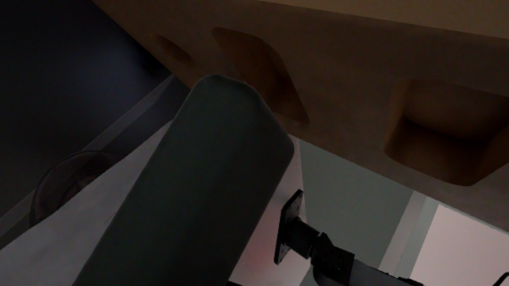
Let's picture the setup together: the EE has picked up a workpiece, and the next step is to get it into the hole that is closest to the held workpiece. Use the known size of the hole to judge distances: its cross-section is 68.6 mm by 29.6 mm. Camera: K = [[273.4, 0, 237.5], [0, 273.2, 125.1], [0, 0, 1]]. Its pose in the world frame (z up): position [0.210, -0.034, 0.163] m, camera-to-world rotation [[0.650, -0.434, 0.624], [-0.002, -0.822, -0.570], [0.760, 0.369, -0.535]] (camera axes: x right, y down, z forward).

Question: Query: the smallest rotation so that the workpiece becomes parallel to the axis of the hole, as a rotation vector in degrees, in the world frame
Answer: [1, -1, 0]
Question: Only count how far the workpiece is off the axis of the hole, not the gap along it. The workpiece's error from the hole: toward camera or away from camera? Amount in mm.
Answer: Away from camera, 4.9 mm.
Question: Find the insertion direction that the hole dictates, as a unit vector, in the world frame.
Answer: [0.79, 0.62, 0.00]
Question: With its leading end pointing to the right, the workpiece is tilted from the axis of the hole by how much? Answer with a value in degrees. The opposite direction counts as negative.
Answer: -1.4
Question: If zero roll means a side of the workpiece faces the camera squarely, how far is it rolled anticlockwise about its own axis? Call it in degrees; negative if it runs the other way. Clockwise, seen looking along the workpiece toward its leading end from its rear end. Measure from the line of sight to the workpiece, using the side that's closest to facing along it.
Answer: 29.0
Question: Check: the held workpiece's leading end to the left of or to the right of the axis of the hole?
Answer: Right
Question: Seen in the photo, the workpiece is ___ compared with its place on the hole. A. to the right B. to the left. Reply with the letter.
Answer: A
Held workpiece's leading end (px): (260, 110)
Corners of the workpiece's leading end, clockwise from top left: (212, 67), (256, 82), (295, 140), (263, 126)
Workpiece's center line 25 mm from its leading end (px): (232, 160)
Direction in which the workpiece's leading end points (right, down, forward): [0.49, -0.86, 0.15]
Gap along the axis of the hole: 9.9 mm
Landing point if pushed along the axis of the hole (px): (271, 91)
